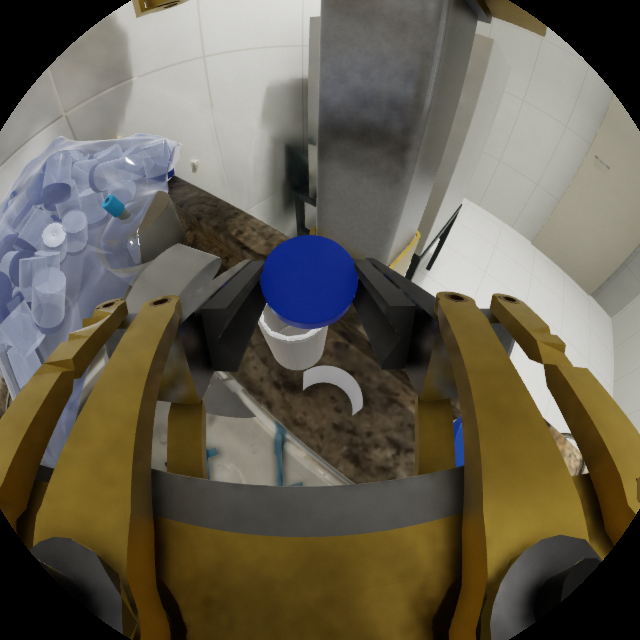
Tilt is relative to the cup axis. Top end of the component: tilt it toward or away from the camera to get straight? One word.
away

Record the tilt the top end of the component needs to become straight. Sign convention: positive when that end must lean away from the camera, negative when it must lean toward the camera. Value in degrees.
15°

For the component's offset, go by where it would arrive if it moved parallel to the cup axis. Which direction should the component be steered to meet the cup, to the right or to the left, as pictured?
It should be steered to the left.

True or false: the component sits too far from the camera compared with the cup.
False

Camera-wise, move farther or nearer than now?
Farther

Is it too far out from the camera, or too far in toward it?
Too far in toward the camera, 1 mm.
